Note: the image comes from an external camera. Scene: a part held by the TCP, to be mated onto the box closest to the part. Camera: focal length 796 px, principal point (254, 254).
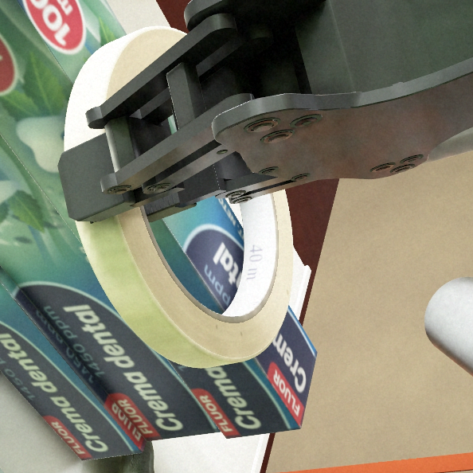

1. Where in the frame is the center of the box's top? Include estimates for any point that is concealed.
(197, 209)
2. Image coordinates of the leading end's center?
(179, 202)
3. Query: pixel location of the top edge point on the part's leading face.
(130, 39)
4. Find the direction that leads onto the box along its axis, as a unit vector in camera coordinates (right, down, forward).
[-0.87, 0.22, 0.44]
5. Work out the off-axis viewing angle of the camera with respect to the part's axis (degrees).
58
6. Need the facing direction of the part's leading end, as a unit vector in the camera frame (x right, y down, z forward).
[-0.86, 0.22, 0.46]
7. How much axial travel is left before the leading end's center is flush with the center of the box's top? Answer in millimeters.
1.3 mm
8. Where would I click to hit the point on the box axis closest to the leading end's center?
(201, 208)
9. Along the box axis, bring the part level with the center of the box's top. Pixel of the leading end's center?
(176, 203)
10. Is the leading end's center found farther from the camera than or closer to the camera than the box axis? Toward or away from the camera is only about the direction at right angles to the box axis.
Closer
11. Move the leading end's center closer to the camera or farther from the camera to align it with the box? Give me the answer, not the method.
Farther
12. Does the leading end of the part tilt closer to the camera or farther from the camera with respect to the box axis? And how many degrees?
1 degree farther
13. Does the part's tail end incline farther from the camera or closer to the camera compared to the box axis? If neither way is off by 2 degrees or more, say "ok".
ok
